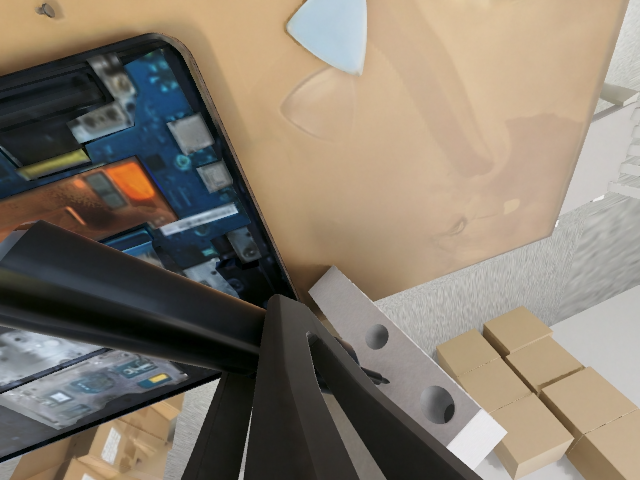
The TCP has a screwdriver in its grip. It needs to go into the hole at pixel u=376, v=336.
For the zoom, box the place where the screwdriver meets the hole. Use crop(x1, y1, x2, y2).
crop(280, 240, 520, 480)
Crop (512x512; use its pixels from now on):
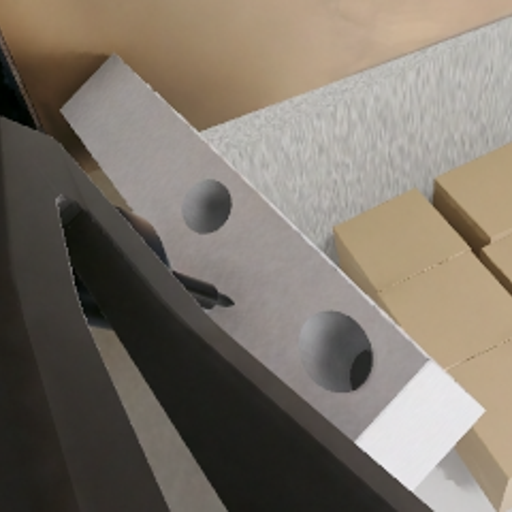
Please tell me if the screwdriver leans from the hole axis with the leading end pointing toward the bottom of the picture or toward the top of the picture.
Up
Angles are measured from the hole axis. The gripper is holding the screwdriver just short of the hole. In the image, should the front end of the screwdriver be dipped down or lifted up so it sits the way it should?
down
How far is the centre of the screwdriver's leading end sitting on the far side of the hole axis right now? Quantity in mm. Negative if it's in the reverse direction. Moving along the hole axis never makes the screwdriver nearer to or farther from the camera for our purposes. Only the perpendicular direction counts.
-20.3
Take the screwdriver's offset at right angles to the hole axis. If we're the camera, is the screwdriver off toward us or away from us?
toward us
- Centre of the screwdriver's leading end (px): (232, 303)
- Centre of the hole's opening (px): (206, 206)
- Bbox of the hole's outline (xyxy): [181, 179, 231, 234]
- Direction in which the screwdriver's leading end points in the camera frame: [0.66, 0.47, 0.59]
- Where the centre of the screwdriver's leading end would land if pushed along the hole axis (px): (240, 308)
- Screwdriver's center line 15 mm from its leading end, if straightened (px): (199, 282)
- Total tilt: 8 degrees
